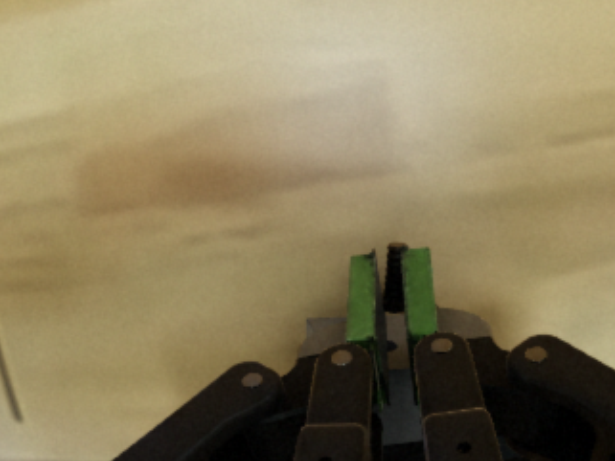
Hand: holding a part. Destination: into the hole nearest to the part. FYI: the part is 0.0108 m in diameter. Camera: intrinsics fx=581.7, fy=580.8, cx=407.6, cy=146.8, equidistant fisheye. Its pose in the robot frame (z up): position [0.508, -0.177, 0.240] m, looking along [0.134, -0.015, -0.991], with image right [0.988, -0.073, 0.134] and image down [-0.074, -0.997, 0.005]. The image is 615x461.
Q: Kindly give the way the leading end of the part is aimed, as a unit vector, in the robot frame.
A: [-0.14, -0.98, -0.12]

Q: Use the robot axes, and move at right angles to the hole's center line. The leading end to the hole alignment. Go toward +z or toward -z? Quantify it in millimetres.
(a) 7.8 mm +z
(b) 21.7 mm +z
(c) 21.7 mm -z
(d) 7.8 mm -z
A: d

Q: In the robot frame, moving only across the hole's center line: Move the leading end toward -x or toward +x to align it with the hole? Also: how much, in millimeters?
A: -x, 3.4 mm

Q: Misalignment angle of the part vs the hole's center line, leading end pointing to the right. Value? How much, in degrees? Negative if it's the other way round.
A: -2

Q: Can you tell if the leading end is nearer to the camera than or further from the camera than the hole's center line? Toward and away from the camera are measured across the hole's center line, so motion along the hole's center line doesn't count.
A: nearer

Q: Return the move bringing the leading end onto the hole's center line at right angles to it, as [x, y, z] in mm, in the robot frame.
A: [-3.4, 0.4, -7.8]

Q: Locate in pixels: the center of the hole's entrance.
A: [376, 345]

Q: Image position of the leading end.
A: [392, 309]

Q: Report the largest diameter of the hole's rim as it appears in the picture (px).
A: 42 px

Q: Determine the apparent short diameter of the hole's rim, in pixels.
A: 14 px

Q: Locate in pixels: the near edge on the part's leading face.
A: [392, 316]

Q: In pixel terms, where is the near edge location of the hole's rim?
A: [376, 352]

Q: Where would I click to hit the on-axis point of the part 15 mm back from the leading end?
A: [396, 260]

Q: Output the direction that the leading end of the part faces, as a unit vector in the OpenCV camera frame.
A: [-0.08, 0.99, 0.11]

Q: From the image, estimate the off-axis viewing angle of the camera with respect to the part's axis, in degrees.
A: 67°

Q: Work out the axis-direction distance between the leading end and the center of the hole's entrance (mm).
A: 13.6 mm

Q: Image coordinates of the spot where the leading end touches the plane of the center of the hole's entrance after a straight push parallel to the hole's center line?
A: [390, 354]
